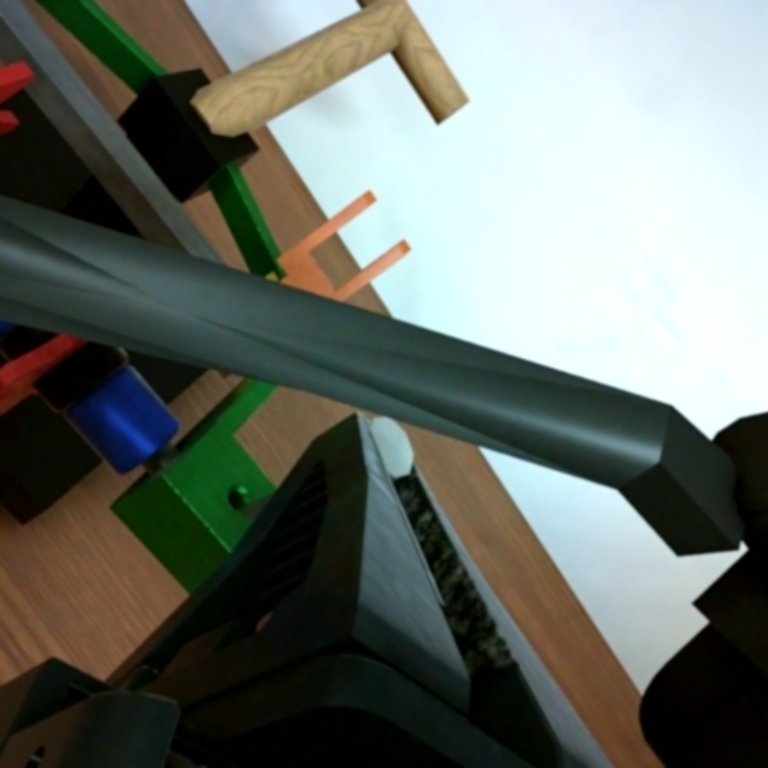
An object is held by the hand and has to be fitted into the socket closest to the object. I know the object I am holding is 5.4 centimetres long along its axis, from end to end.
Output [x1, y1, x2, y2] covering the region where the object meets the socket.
[160, 430, 300, 570]
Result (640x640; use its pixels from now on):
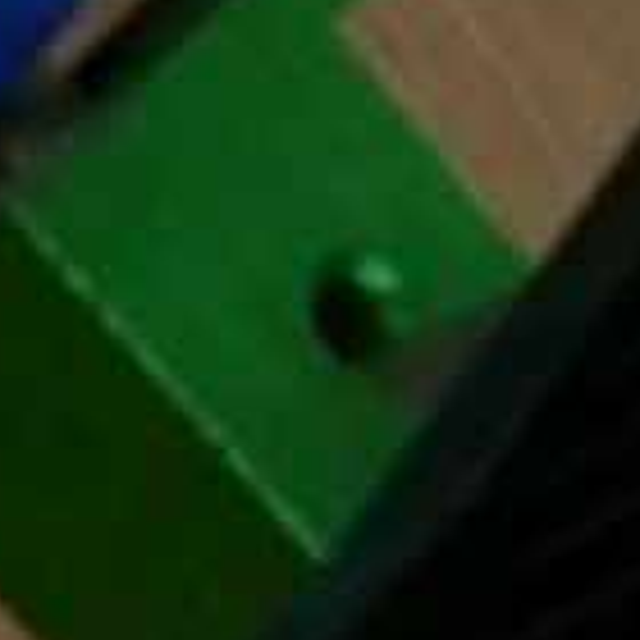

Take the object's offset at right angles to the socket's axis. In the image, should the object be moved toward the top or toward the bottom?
Top

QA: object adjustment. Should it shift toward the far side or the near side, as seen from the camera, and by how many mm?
Far side, 8.0 mm

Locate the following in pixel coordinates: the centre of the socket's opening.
[358, 312]

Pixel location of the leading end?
[383, 390]

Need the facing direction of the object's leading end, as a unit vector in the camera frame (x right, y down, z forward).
[-0.73, 0.40, 0.56]

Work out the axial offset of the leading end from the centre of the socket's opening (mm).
8.1 mm

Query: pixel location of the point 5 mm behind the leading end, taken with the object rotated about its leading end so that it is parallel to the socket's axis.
[437, 365]

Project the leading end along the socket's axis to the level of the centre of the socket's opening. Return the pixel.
[299, 429]
